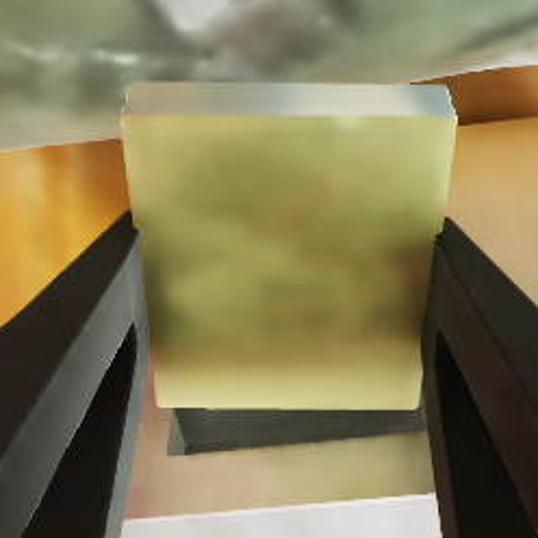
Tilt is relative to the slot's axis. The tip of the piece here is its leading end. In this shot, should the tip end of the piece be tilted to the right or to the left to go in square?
It should be tilted to the right.

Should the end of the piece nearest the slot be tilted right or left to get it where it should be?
right
